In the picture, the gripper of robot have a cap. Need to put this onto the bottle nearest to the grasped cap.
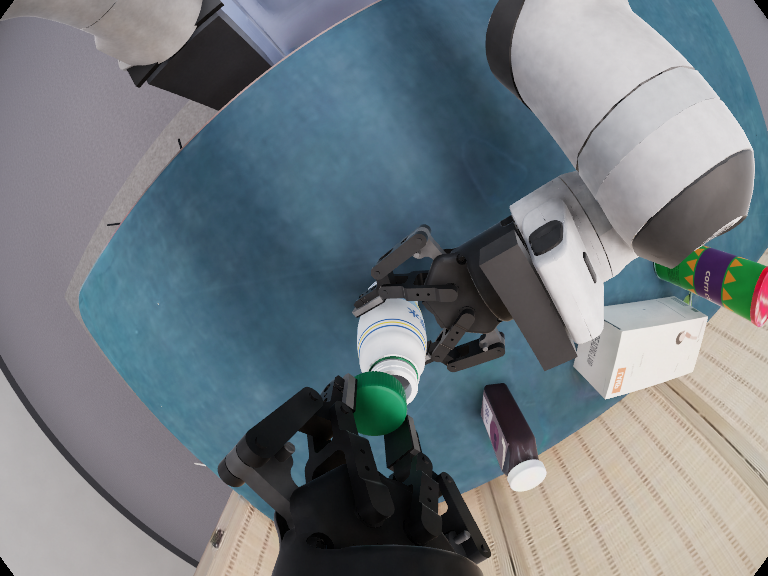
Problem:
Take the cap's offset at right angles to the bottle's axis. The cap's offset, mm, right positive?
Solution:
-12.7 mm

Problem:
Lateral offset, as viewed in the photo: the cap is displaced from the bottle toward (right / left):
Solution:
Left

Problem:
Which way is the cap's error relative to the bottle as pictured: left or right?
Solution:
Left

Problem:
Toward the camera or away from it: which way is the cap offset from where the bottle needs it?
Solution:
Toward
